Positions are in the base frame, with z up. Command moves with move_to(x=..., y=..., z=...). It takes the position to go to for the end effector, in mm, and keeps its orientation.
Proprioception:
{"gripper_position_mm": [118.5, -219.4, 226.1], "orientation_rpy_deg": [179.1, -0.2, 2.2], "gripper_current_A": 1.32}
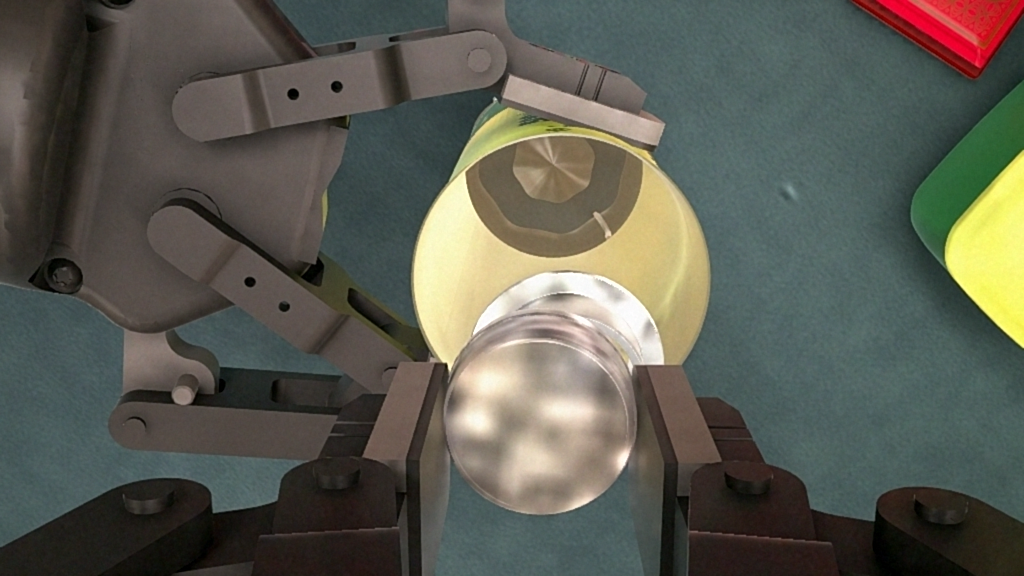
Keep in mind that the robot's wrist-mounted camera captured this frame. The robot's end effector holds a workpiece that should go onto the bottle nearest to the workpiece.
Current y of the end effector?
-219.4
